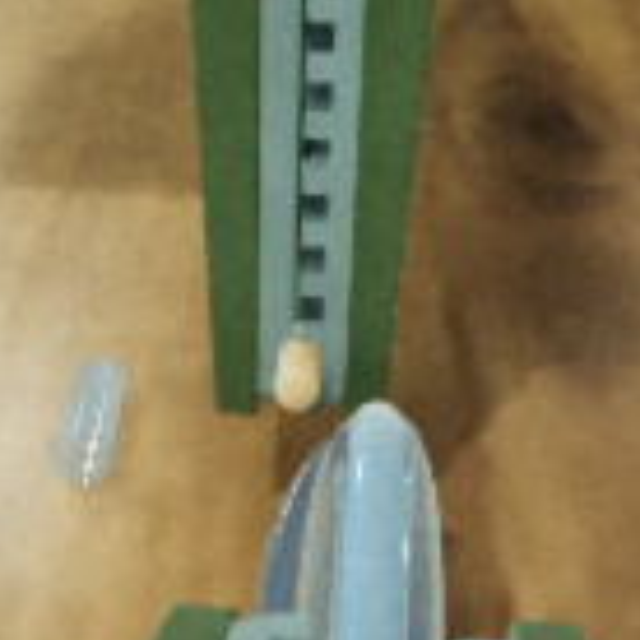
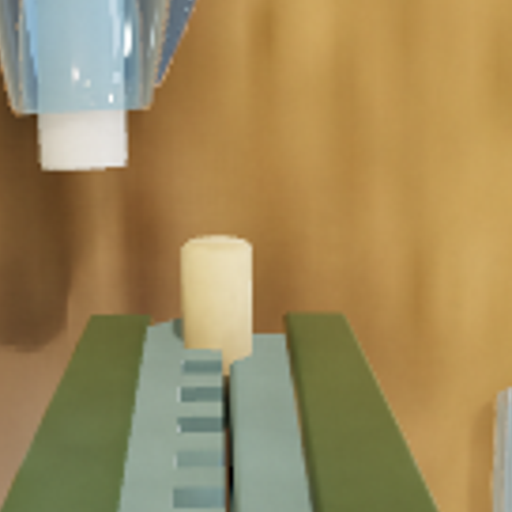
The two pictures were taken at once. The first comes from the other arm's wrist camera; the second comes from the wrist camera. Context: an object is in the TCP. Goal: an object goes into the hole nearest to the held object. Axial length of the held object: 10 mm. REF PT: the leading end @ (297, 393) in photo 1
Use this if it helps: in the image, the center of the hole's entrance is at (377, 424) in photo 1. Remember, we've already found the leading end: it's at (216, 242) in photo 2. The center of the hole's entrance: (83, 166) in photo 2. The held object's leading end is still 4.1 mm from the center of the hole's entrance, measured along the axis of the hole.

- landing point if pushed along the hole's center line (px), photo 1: (294, 423)
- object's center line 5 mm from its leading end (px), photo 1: (300, 364)
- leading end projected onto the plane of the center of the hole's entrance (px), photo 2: (214, 162)
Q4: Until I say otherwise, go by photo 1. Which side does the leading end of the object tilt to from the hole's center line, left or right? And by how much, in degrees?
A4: 0°
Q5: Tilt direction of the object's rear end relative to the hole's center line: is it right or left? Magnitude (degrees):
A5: 0°
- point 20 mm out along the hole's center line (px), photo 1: (381, 288)
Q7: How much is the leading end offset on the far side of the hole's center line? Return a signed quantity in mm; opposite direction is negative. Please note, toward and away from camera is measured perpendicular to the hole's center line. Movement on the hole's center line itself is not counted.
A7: 0
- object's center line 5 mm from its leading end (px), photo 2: (217, 337)
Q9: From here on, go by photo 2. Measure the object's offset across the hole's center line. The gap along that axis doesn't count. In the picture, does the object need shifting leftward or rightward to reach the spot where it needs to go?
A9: It needs shifting leftward.
